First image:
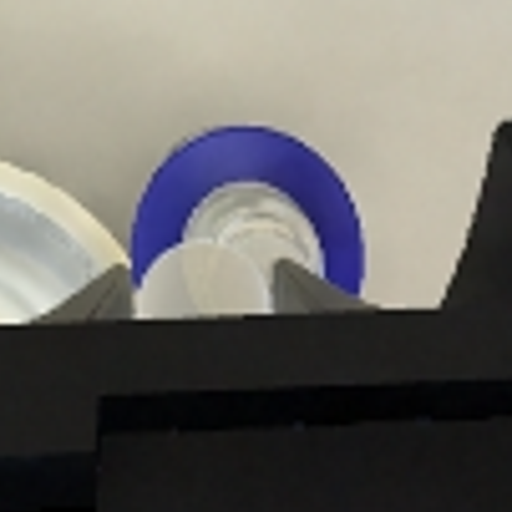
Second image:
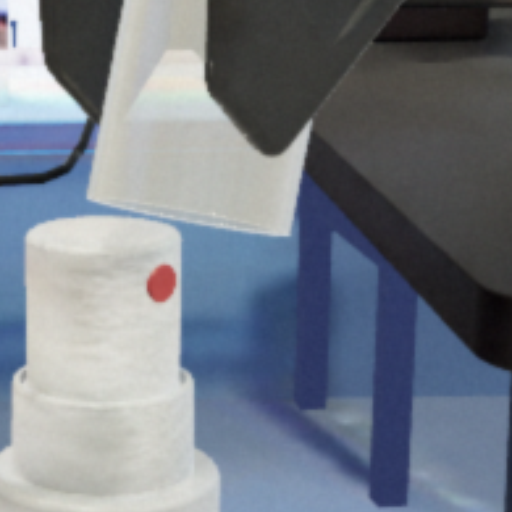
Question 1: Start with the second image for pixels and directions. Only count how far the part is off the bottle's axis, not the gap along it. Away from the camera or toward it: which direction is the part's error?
Toward the camera.
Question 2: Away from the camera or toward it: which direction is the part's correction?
Away from the camera.
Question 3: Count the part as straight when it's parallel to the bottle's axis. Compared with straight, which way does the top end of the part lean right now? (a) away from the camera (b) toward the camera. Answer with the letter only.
a
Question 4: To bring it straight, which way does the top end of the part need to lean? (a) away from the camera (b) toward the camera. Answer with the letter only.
b
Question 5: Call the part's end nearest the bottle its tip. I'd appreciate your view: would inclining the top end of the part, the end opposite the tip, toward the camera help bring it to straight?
Yes
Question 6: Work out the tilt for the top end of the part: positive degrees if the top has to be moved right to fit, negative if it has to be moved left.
-10°
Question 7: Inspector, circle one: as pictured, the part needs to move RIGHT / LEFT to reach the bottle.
Left
